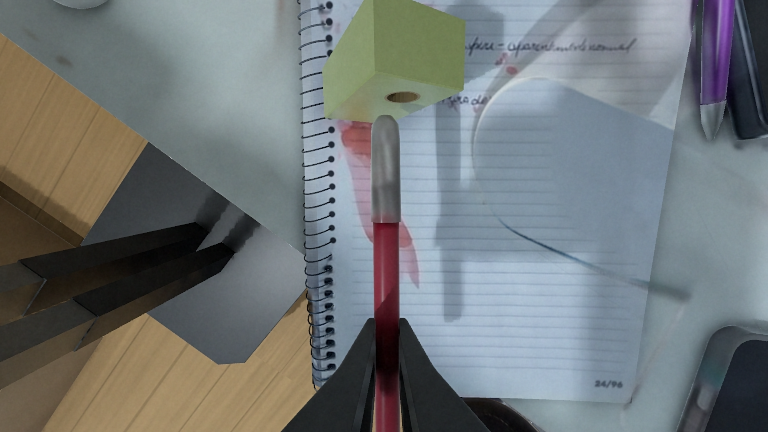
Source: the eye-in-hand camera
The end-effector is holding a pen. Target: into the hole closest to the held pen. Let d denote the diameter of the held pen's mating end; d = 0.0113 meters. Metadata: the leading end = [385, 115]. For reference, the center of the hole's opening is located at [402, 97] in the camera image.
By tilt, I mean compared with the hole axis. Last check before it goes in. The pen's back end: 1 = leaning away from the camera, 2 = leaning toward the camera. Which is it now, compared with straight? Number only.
2

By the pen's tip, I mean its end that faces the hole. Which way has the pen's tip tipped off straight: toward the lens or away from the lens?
Away from the lens, by 5°.

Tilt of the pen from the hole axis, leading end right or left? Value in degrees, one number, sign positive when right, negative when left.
0

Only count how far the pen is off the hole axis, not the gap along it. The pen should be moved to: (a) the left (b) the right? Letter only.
b

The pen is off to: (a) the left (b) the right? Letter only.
a

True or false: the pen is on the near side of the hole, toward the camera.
True

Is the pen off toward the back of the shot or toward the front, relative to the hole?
Toward the front
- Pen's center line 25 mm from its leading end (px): [385, 181]
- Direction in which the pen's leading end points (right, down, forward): [-0.01, -1.00, -0.06]
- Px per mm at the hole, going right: 2.6
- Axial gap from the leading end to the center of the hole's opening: 8 mm
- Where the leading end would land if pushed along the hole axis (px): [384, 94]
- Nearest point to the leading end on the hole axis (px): [402, 117]
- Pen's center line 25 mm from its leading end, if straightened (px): [386, 181]
